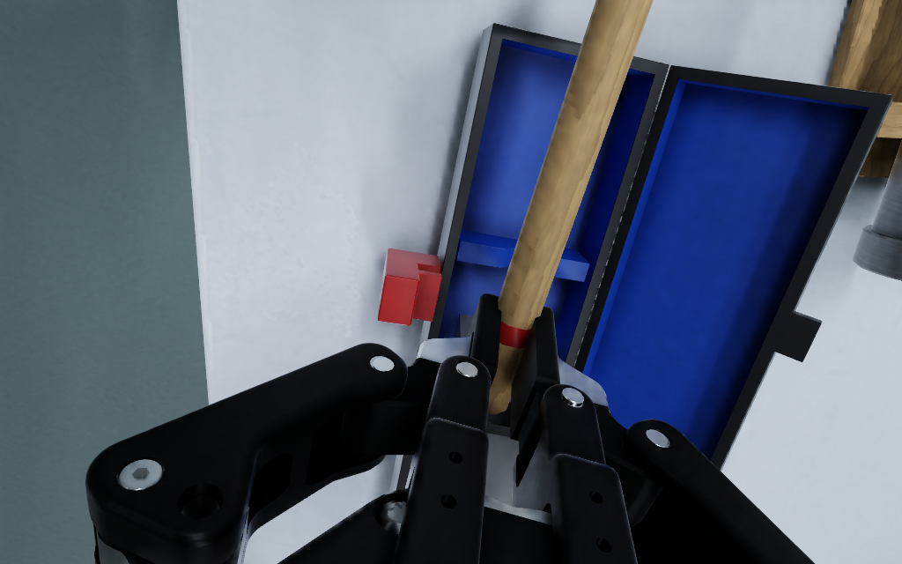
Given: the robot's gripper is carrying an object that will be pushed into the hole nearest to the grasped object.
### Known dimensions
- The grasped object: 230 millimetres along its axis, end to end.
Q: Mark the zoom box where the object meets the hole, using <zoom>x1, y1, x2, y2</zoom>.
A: <zoom>380, 290, 570, 480</zoom>
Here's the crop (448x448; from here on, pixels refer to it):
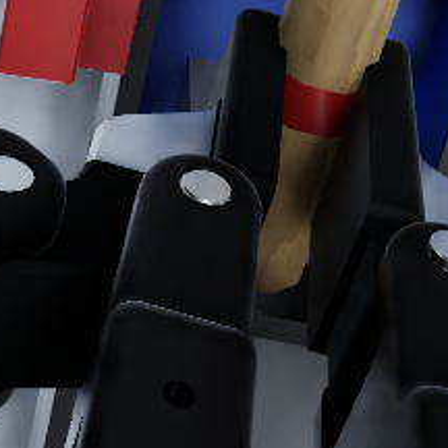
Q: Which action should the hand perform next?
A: Tilt the object's tail end 3° left, pivoting on its leading end. Move the object 5 mm right. Then guide it straight in.
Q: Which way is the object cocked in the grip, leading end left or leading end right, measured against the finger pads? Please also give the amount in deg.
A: 0°
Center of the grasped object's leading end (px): (250, 267)
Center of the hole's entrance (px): (286, 287)
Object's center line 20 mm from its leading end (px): (296, 133)
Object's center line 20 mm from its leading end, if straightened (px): (288, 132)
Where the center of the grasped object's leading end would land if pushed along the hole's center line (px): (248, 274)
